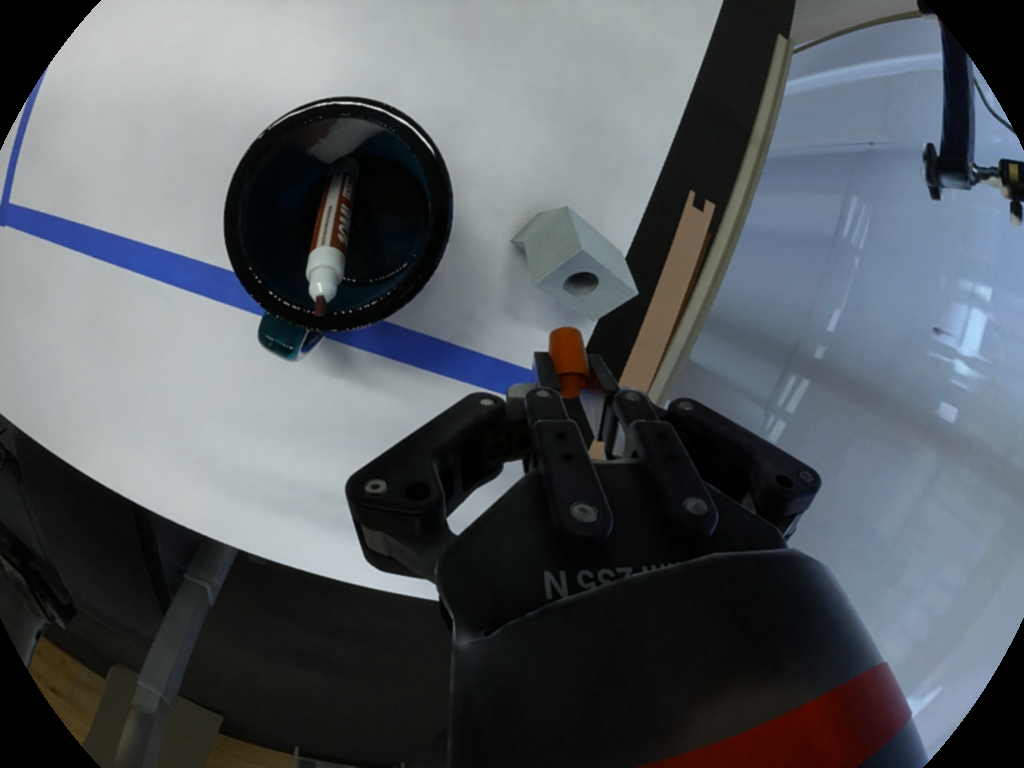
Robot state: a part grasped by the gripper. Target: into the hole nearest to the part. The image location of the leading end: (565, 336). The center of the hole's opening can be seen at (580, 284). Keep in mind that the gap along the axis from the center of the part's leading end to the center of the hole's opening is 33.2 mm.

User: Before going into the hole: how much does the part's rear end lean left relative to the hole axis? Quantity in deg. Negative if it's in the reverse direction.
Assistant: +6.2
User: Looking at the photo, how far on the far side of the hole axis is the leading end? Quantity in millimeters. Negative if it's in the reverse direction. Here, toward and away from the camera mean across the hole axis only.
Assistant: -7.4
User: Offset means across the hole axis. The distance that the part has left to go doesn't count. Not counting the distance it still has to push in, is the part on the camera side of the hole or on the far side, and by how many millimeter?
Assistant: On the camera side, 7.4 mm.
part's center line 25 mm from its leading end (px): (569, 386)
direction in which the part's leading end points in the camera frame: [0.00, -0.89, 0.45]
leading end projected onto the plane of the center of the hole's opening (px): (552, 281)
